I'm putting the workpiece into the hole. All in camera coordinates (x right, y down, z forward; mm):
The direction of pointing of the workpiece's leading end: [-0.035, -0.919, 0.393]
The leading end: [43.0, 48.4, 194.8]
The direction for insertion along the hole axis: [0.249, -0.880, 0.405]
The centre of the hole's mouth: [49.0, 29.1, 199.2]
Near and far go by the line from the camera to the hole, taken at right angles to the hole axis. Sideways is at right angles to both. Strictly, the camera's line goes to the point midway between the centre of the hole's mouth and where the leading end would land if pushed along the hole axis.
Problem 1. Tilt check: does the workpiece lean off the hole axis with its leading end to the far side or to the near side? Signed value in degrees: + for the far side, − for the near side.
-4

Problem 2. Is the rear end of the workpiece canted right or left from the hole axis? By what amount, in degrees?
16° right

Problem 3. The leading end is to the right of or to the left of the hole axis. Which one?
left

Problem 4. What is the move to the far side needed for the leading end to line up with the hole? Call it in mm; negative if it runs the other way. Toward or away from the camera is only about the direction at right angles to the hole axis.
-3.9
